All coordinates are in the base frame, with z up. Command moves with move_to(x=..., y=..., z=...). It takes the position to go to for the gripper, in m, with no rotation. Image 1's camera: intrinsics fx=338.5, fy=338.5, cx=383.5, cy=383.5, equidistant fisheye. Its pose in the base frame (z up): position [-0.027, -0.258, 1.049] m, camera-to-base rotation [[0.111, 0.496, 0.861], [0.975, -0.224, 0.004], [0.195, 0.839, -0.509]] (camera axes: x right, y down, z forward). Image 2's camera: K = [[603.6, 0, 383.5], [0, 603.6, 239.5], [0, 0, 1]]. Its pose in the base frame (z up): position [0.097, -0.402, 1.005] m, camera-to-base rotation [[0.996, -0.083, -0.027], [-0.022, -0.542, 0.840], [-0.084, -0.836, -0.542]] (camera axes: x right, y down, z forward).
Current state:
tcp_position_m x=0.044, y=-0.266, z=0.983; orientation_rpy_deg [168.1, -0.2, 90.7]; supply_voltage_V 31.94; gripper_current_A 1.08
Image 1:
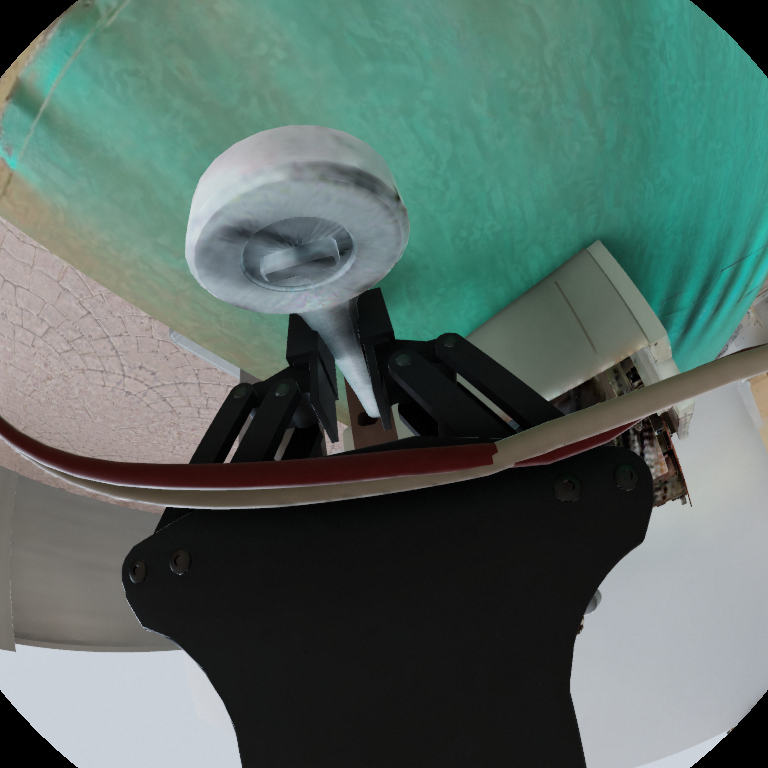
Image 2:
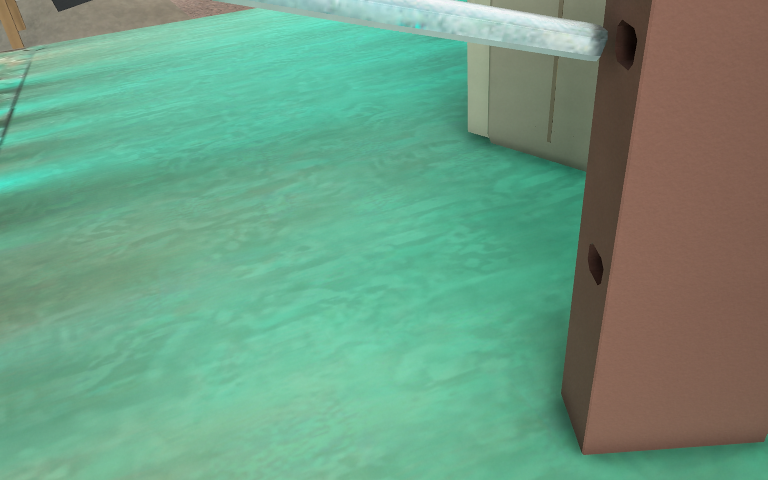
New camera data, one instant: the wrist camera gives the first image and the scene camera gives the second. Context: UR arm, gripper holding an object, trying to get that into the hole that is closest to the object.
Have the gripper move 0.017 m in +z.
move_to(x=0.044, y=-0.266, z=1.000)
